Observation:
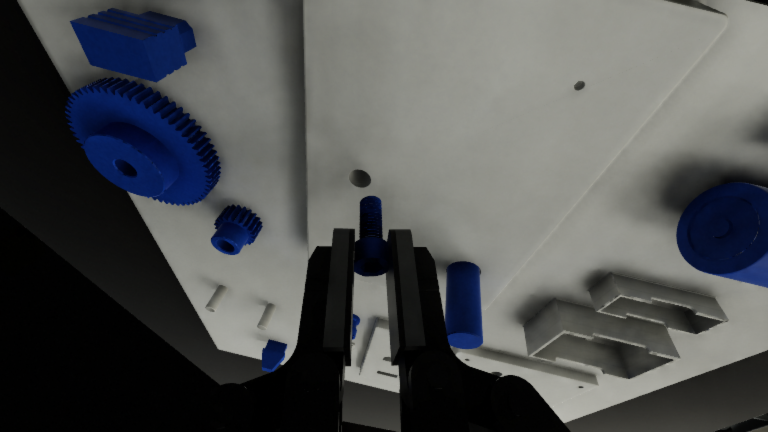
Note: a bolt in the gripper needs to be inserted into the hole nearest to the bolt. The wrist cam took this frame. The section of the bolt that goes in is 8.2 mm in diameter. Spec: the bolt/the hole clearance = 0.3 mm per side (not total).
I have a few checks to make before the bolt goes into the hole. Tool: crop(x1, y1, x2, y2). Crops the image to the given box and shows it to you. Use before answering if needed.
crop(320, 150, 470, 300)
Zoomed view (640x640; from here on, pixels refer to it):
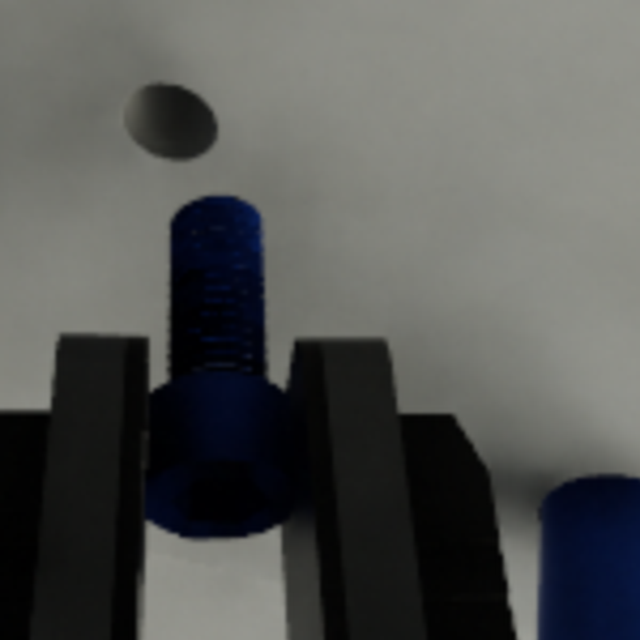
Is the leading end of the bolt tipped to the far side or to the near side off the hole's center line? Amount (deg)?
3 degrees to the near side
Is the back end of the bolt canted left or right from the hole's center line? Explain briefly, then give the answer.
Leading end at [216, 223]
20 mm back along its center line: [218, 412]
If it were straight, that would be at [166, 392]
The difference has a component of 56.7 px right
At about 12.52 px/mm, that's 56.7 / 12.52 = 4.5 mm
Its back end leans asin(4.5 / 20) = 13° that way, so its leading end points left
So: right
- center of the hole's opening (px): [169, 123]
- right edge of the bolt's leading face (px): [261, 230]
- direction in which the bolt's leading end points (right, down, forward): [-0.04, -0.78, 0.62]
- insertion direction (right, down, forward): [0.17, -0.70, 0.70]
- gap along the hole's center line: 11.1 mm
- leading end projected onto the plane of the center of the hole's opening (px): [239, 146]
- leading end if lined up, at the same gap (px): [141, 199]
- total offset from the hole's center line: 6.9 mm
